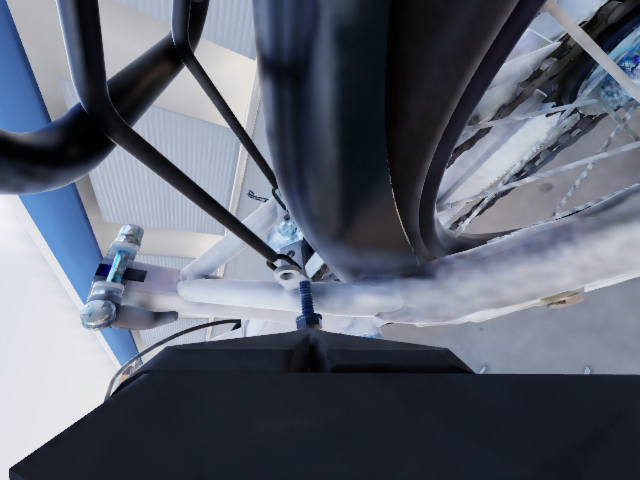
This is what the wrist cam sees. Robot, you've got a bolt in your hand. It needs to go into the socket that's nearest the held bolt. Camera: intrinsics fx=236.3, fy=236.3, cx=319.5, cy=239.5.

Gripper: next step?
Move the bolt 7.8 mm to the left and 4.5 mm nearer to the camera. Then guide it straight in.
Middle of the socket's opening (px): [287, 276]
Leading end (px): [304, 283]
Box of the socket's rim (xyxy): [280, 272, 295, 279]
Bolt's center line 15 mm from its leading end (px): [308, 313]
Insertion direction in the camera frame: [-0.14, -0.79, 0.59]
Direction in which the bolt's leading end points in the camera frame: [-0.14, -0.79, 0.60]
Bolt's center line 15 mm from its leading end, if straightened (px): [308, 313]
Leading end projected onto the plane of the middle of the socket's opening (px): [304, 278]
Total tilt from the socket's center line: 0°
